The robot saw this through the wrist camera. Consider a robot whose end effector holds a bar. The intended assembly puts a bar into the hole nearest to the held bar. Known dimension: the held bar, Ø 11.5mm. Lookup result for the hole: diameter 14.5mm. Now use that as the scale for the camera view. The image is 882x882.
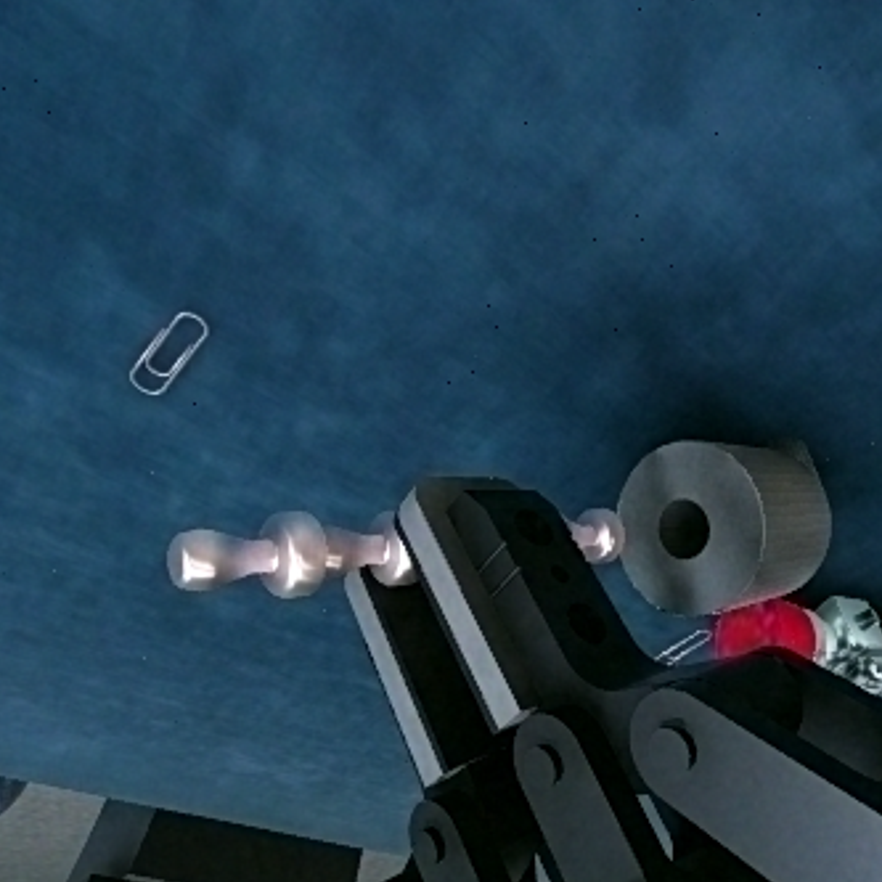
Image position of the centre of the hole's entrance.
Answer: (683,529)
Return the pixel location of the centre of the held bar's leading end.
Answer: (605,535)
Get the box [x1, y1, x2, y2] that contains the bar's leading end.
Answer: [584, 508, 626, 562]
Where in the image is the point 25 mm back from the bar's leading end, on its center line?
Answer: (517,540)
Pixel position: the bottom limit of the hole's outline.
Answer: (685,559)
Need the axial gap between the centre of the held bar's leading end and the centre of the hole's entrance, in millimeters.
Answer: 24.2
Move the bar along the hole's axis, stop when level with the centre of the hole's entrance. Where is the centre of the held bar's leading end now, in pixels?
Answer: (669,530)
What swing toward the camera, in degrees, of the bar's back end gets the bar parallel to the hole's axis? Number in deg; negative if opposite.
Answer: 0
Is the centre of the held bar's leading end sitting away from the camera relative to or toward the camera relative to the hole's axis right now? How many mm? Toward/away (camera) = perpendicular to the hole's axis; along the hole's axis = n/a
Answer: 3.9 mm away
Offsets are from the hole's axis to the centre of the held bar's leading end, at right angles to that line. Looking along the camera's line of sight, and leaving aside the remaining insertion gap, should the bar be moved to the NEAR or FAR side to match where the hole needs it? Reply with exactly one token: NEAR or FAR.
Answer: NEAR
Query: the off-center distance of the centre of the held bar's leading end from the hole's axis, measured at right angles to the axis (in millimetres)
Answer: 3.9
